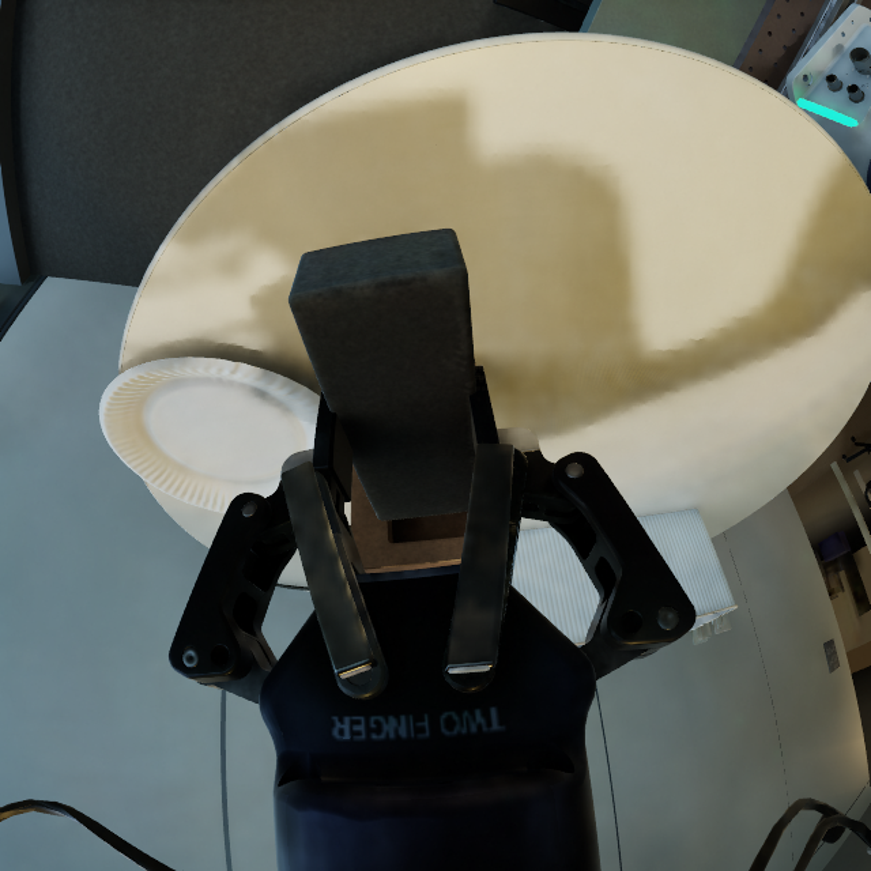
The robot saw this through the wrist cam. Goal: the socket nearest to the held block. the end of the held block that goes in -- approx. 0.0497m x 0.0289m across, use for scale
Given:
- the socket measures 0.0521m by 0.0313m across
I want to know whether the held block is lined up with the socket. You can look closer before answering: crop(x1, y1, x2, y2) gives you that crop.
crop(160, 60, 680, 580)
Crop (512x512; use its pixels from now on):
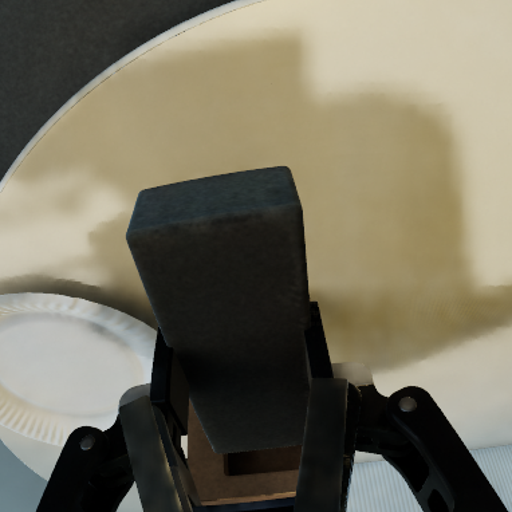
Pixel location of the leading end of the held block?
[263, 426]
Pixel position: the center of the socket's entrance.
[269, 446]
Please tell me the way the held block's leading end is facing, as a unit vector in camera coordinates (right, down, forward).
[0.10, 0.62, 0.78]
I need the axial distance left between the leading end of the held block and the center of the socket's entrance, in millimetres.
28.7 mm
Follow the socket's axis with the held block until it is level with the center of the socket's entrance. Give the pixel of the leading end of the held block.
[268, 450]
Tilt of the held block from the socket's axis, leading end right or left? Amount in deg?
0°
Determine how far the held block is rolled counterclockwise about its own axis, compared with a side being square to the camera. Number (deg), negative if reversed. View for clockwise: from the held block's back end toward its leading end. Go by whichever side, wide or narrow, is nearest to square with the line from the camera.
-6
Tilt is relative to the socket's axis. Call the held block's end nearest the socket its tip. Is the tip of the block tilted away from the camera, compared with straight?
No
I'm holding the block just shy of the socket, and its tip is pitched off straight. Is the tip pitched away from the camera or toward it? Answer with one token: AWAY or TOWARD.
TOWARD
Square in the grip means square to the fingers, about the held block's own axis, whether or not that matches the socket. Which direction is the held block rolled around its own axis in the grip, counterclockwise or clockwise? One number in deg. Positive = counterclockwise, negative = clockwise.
1
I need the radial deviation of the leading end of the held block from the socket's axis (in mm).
2.5 mm
